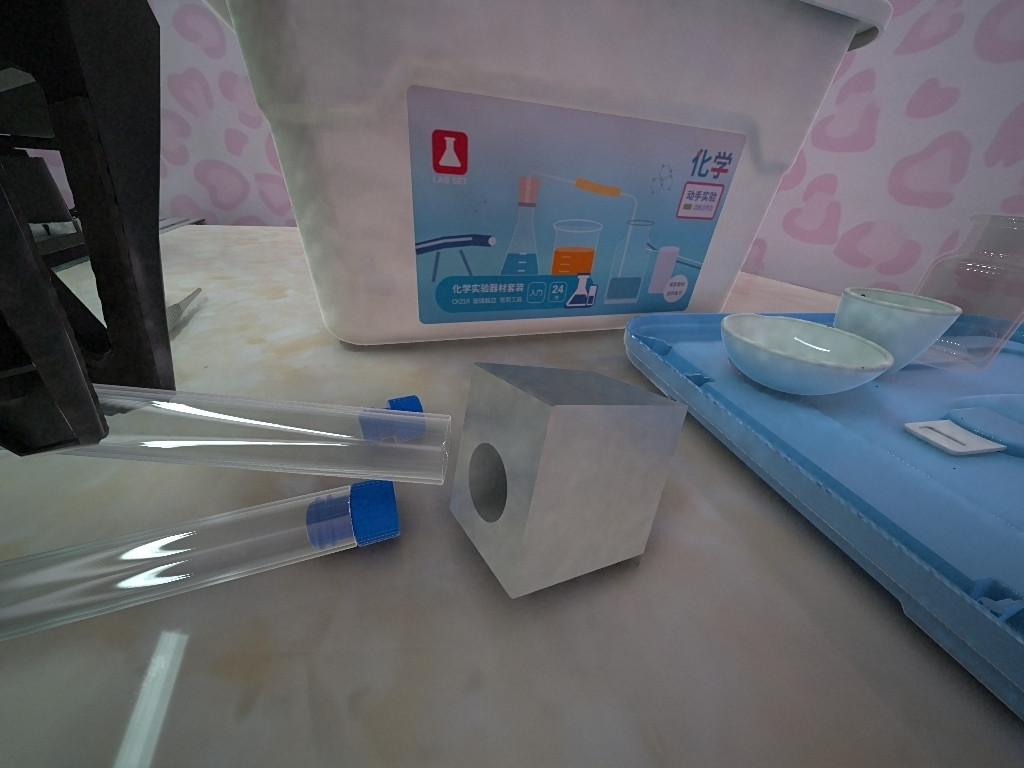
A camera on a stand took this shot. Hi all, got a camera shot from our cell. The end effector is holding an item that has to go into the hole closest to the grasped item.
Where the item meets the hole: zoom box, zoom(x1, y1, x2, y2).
zoom(150, 250, 590, 690)
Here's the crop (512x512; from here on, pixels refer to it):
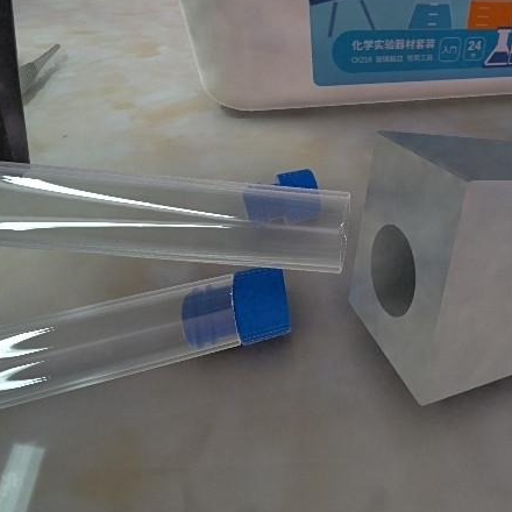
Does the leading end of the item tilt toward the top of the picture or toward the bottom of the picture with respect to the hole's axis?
Down
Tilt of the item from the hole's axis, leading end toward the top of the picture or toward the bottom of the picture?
Down
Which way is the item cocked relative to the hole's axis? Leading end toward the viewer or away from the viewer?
Toward
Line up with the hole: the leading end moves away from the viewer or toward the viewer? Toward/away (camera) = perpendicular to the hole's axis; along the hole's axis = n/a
Toward
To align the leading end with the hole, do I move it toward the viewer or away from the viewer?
Toward
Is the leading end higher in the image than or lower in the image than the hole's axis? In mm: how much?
Higher, 7.8 mm
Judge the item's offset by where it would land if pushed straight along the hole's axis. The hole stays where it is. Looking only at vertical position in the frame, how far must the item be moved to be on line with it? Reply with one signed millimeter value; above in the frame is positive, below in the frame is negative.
-7.8 mm
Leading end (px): (345,232)
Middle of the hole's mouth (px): (391,269)
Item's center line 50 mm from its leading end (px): (65,208)
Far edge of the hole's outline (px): (370,270)
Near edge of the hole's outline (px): (415,269)
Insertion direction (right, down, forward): [0.83, 0.04, 0.55]
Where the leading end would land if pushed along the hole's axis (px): (377,229)
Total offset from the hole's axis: 8.9 mm
